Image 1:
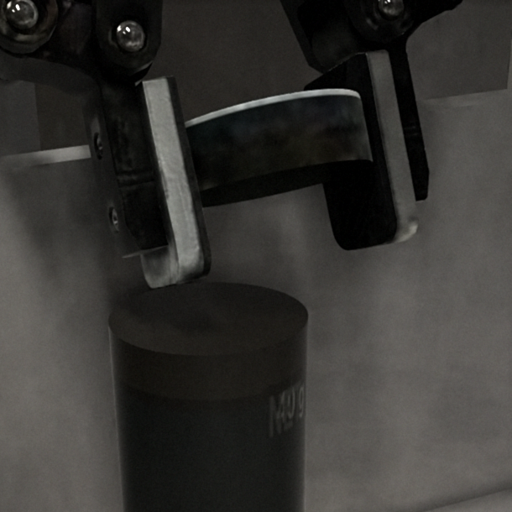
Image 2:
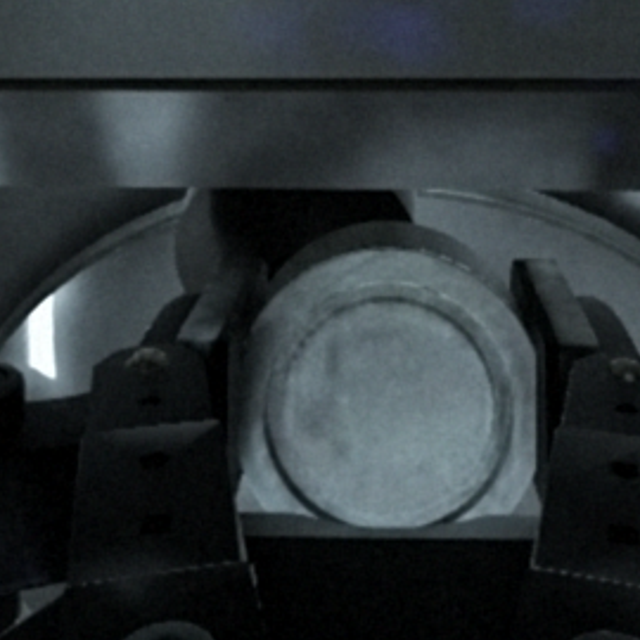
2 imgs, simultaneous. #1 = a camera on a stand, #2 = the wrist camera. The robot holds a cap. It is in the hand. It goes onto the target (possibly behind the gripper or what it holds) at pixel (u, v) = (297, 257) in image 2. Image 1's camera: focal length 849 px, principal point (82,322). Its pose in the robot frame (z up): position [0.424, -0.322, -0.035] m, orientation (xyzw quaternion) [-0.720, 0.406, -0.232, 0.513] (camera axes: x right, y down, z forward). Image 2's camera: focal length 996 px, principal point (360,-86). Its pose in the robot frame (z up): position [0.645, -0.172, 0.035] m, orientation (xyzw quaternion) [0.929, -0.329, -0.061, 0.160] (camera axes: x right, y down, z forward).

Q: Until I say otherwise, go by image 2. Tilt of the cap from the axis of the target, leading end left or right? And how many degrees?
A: right, 1°
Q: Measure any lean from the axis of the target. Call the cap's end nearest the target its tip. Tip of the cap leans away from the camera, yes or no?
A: Yes
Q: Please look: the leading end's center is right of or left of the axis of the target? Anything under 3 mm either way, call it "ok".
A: right
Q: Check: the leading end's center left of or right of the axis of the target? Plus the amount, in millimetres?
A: right, 14.1 mm
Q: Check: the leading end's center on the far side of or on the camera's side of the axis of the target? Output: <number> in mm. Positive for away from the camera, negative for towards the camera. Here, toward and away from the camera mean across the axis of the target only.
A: -1.6
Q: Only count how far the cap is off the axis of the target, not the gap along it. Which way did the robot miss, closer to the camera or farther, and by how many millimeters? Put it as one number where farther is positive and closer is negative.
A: -1.6 mm
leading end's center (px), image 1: (267,186)
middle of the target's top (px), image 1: (206,314)
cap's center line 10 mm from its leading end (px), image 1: (257,136)
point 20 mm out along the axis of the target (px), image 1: (203,219)
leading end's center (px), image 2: (387,366)
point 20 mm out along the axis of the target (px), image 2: (288,349)
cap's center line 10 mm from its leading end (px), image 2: (387,398)
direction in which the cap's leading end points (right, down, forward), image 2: [0.01, 0.04, 1.00]
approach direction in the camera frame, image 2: [0.01, -0.34, 0.94]
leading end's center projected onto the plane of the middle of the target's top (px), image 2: (384,252)
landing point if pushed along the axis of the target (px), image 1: (267,301)
